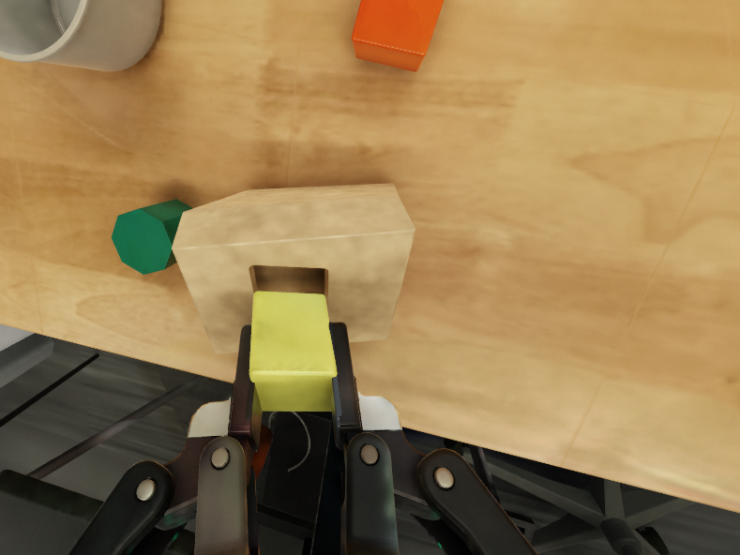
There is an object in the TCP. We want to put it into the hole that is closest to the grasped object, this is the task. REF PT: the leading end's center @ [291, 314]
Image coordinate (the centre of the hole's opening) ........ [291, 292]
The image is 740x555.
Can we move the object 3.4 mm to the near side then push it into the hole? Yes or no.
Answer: Yes. It's already straight, so go ahead.
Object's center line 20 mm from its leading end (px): [293, 357]
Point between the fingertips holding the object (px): [294, 336]
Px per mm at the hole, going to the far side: 1.5
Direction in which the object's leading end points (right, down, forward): [-0.06, -0.67, 0.74]
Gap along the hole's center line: 8.6 mm
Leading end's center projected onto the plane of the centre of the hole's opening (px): [290, 298]
